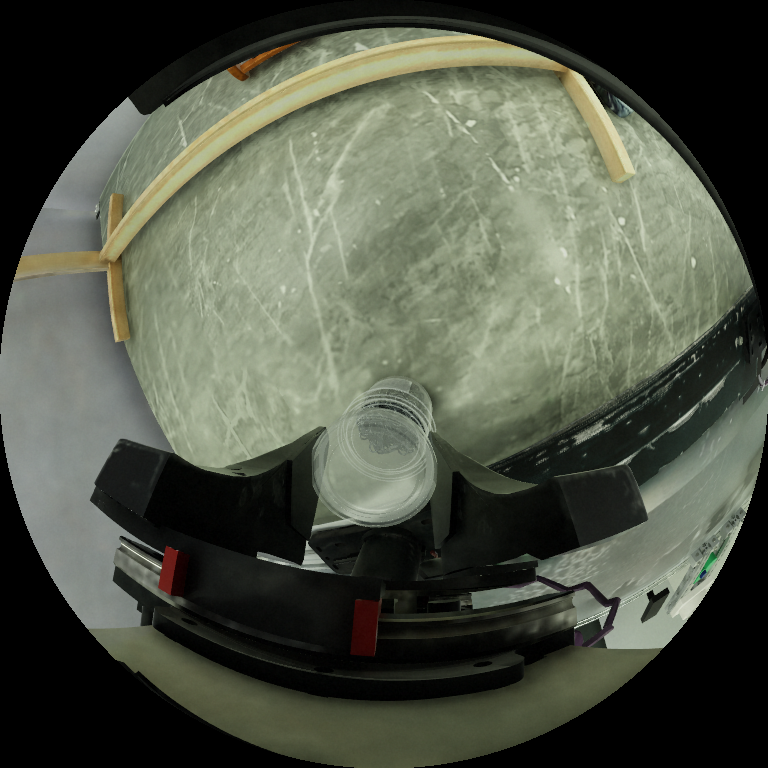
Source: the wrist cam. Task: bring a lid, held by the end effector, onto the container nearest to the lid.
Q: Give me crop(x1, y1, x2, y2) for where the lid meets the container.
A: crop(250, 300, 470, 520)
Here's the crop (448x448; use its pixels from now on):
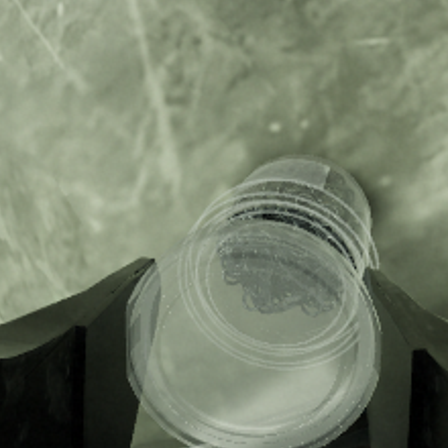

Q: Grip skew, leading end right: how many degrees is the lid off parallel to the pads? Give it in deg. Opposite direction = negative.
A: 0

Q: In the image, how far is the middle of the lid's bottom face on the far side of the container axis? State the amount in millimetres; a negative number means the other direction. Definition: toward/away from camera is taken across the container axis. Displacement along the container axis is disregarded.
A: -2.8

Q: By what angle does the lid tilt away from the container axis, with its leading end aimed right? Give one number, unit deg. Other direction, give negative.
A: -5

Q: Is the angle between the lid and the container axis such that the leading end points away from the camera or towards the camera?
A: Away

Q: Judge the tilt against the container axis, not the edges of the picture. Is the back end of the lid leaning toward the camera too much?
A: Yes

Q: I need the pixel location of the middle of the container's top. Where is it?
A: x=273, y=289

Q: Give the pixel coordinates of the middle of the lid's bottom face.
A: x=253, y=337

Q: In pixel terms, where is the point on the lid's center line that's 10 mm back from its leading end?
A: x=249, y=355

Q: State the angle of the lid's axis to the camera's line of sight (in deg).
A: 24

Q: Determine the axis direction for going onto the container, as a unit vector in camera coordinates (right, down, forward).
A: [0.20, -0.29, 0.94]

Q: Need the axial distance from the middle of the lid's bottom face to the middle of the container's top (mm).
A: 28.9

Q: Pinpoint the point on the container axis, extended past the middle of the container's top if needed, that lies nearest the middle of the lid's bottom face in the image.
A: x=250, y=346

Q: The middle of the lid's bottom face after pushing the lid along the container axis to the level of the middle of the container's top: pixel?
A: x=276, y=281

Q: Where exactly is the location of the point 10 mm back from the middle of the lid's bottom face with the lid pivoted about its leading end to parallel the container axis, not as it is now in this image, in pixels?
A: x=243, y=361
